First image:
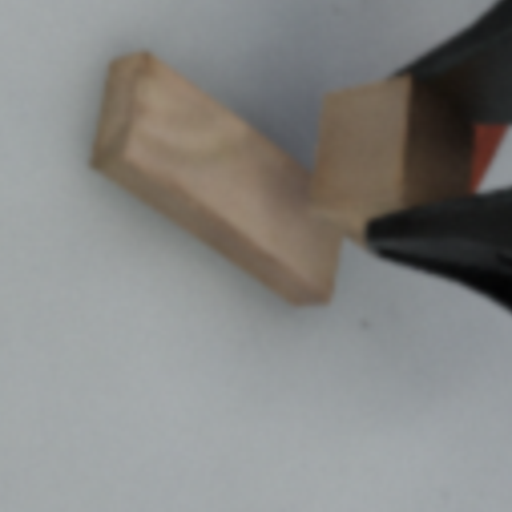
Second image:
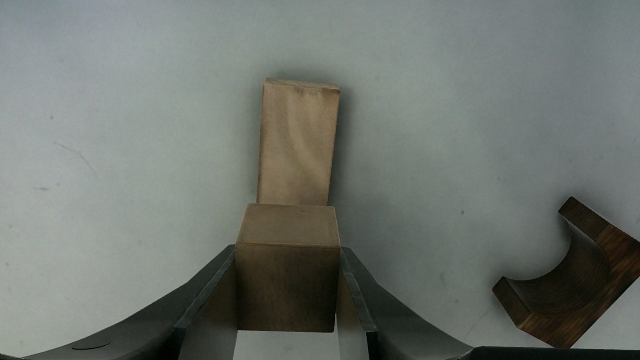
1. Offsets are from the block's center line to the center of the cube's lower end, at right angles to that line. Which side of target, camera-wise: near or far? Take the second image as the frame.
Far.
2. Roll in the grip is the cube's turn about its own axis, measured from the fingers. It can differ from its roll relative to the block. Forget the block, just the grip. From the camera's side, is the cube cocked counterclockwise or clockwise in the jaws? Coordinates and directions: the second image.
clockwise
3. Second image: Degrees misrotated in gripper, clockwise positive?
+2°
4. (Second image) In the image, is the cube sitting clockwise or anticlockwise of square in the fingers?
clockwise
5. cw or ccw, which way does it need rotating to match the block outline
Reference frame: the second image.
cw
